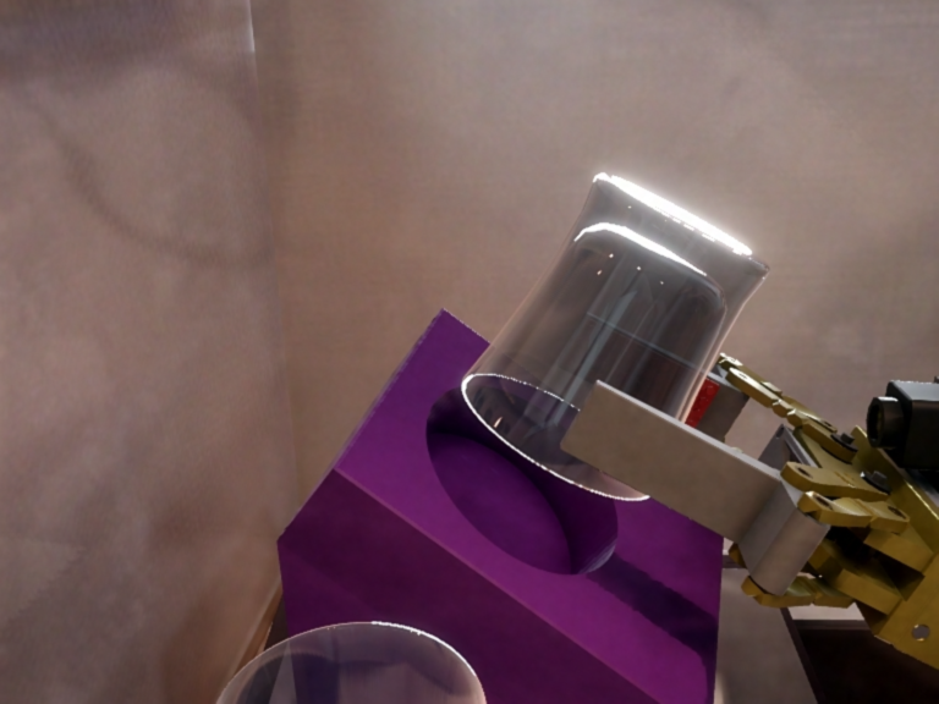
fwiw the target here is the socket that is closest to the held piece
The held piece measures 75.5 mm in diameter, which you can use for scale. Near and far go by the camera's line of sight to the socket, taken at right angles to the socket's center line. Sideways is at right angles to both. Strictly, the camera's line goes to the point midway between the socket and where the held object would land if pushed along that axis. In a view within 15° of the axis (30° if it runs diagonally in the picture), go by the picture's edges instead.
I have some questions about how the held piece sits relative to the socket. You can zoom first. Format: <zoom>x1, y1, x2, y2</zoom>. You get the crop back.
<zoom>360, 140, 890, 670</zoom>
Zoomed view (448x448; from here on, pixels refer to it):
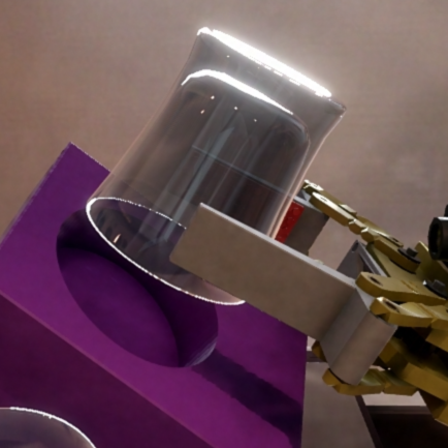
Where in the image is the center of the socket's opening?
(140, 282)
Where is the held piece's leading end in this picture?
(168, 247)
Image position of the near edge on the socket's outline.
(97, 327)
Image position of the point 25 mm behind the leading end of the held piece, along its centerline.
(198, 196)
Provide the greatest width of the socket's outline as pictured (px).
197
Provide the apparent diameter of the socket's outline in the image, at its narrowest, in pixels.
113
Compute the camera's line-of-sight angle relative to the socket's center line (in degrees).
55
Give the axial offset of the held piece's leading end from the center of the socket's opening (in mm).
19.2
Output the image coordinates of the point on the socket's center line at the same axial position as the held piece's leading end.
(167, 253)
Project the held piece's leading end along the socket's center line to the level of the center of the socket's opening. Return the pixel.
(141, 276)
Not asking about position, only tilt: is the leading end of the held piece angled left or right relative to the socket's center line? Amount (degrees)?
13 degrees right
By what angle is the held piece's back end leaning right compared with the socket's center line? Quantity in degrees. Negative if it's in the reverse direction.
-13
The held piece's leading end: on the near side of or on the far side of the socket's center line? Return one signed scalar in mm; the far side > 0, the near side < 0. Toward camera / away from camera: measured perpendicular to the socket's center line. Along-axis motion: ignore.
+3.7
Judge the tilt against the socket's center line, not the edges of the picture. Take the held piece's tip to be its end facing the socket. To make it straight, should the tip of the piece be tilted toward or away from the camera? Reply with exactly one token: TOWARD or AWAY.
AWAY
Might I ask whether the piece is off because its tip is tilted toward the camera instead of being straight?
Yes
